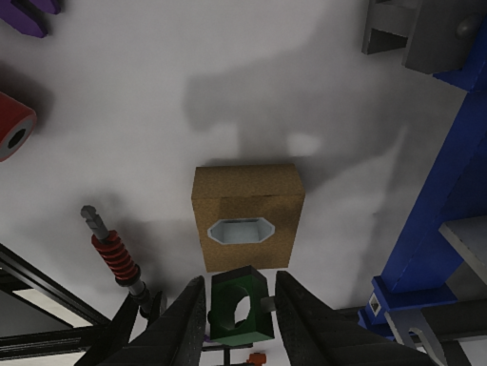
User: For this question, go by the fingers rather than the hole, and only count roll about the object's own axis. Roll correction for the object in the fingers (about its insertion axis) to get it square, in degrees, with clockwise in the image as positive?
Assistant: 28°

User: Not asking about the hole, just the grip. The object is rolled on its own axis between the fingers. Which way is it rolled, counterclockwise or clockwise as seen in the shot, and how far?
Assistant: Counterclockwise, 28°

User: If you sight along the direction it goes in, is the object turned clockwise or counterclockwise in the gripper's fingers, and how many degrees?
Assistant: Counterclockwise, 28 degrees

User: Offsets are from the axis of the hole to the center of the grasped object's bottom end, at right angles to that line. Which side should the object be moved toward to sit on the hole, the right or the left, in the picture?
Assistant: right

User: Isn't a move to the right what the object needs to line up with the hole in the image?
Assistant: Yes

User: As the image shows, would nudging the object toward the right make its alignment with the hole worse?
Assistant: No

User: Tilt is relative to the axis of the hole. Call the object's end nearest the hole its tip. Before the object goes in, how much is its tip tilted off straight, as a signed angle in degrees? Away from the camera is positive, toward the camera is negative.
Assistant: -5°
